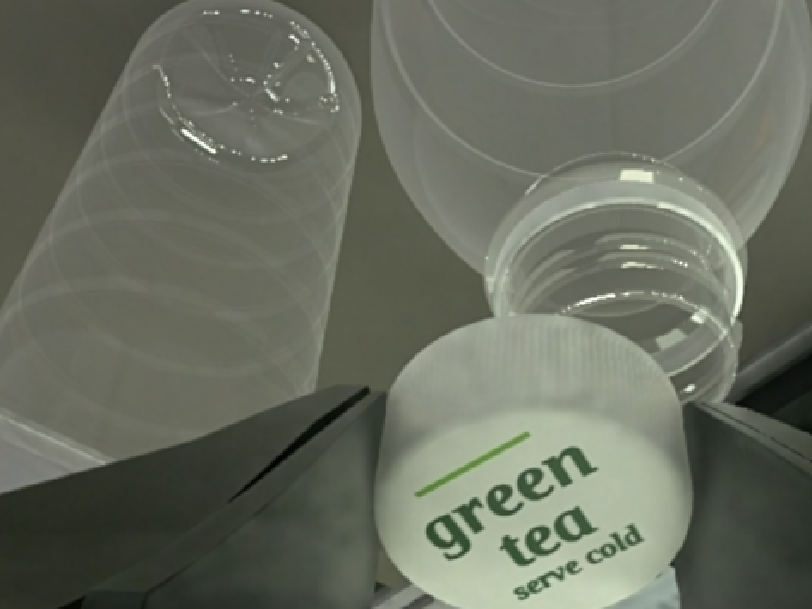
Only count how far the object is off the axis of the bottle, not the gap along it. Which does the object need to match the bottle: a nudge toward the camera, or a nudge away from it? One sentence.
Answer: It needs a nudge away from the camera.

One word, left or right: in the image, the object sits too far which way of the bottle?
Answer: left

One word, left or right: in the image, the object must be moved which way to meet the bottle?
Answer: right

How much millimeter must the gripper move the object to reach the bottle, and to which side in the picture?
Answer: 10.5 mm to the right

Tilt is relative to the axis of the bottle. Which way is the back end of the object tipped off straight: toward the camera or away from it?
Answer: The back end is tipped toward the camera.

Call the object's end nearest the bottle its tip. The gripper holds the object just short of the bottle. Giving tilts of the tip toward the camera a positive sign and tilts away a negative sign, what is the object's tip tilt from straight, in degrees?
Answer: -6.9°

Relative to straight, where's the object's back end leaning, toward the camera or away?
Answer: It's leaning toward the camera.
